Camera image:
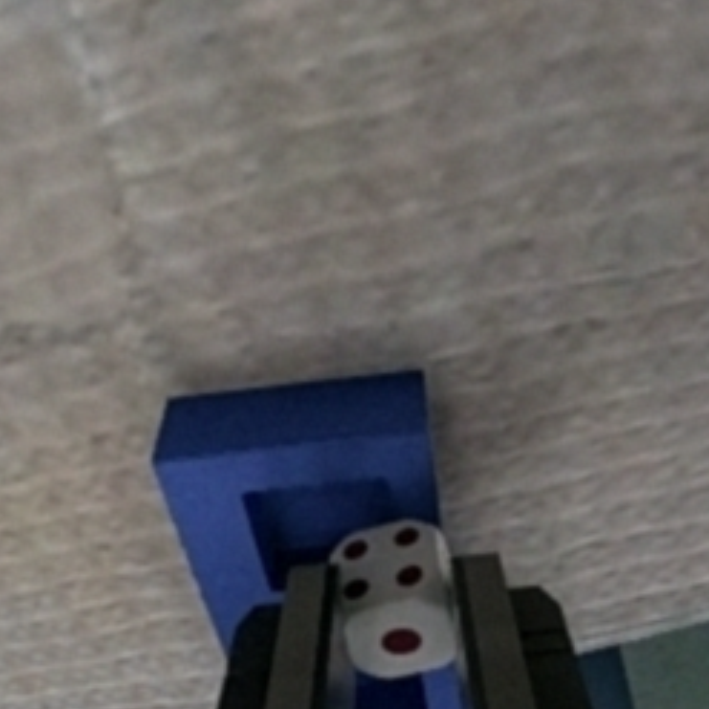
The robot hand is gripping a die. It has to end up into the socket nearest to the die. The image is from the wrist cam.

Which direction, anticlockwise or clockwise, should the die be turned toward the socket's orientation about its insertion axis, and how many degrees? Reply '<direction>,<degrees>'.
clockwise,10
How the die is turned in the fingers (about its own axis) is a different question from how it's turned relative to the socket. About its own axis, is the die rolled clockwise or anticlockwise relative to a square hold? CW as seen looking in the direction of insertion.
anticlockwise
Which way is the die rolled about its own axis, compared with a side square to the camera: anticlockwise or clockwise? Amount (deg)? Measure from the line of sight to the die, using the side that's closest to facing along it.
anticlockwise, 15°
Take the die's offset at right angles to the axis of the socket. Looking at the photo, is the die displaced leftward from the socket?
No
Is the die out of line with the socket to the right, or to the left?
right
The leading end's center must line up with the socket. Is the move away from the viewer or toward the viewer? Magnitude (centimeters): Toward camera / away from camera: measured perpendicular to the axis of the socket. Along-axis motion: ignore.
toward, 0.2 cm
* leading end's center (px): [396, 560]
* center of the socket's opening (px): [325, 538]
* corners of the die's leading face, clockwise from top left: [328, 536], [432, 510], [460, 582], [362, 605]
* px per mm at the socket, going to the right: 6.6
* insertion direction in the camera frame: [-0.08, -0.63, 0.77]
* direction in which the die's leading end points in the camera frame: [-0.09, -0.62, 0.78]
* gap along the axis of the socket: 0.3 cm
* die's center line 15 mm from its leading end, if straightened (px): [399, 636]
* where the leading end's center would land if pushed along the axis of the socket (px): [395, 547]
